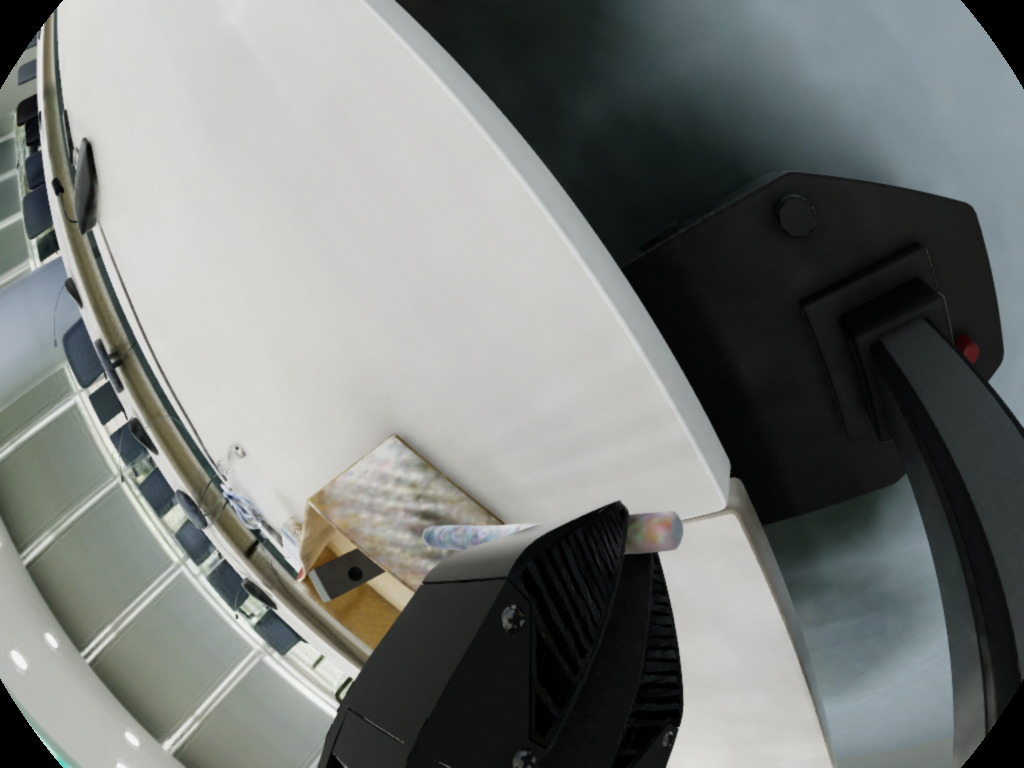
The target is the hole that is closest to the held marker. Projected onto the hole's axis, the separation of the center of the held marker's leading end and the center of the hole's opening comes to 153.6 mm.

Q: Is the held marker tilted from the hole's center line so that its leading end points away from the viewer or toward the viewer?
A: away
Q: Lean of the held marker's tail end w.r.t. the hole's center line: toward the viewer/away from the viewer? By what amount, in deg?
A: toward, 6 degrees
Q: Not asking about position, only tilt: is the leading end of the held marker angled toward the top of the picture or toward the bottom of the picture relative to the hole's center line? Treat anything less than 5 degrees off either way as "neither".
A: up
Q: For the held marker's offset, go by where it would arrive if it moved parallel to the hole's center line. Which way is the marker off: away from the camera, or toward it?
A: away
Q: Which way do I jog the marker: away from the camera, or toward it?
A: toward
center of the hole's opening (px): (355, 573)
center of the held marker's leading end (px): (430, 536)
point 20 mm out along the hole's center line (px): (360, 571)
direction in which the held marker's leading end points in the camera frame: [-0.57, 0.30, 0.76]
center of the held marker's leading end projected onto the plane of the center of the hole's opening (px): (361, 571)
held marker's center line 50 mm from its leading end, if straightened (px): (475, 512)
